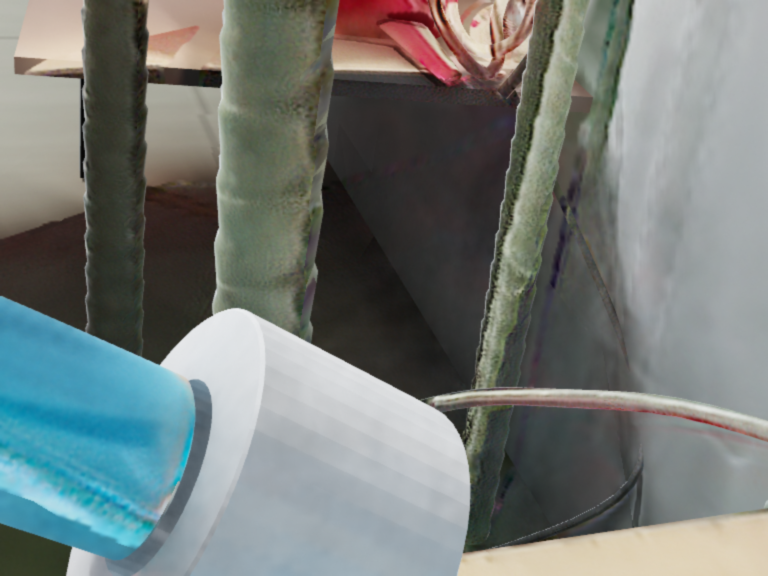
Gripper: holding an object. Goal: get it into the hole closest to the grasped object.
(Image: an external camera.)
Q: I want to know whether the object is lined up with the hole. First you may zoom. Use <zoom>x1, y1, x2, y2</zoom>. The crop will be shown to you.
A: <zoom>0, 216, 360, 576</zoom>
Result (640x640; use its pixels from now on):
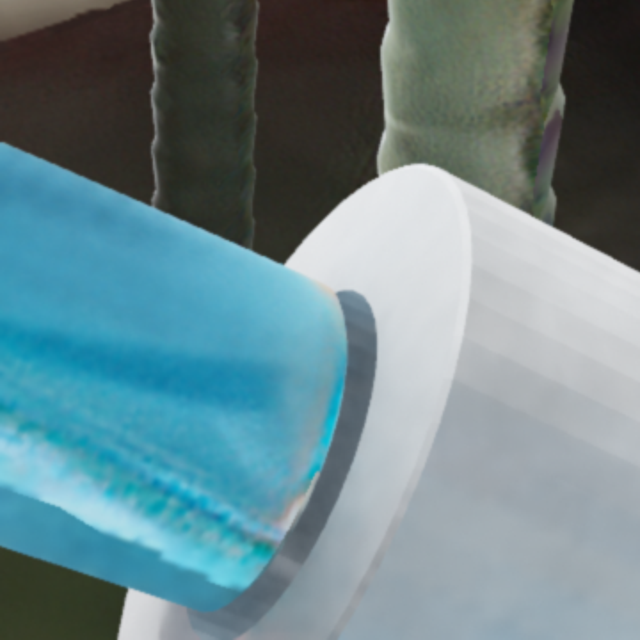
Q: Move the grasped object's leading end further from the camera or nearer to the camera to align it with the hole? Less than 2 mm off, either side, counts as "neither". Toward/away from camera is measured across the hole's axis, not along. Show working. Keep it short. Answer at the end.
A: Leading end at [270, 445], hole at [278, 461]
Gap along the axis ≈ 1.2 mm
Pushed straight in, it lands at [280, 449]
Its miss has a component of 3.5 px further from the camera
Scale that way ≈ 3.18 px/mm
Offset = 3.5 / 3.18 = 1.1 mm
Answer: neither
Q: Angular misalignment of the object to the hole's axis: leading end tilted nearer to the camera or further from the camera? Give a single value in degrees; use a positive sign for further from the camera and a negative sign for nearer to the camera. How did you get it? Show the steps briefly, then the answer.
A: If it were straight, the object would be seen about 71° from end-on
It's seen about 70° from end-on
Its tail end leans 71 - 70 = 1° nearer to the camera, so its leading end points further from the camera
Answer: +1
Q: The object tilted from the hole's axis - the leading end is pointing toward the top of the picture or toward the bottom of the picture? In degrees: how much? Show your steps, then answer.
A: Leading end at [270, 445]
20 mm back along its center line: [96, 381]
If it were straight, that would be at [99, 370]
The difference has a component of 11.2 px toward the bottom of the picture
At about 10.03 px/mm, that's 11.2 / 10.03 = 1.1 mm
Its tail end leans asin(1.1 / 20) = 3° that way, so its leading end points toward the top of the picture
Answer: Up, 3°
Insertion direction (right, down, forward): [0.79, 0.44, 0.43]
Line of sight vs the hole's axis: 70°
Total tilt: 3°
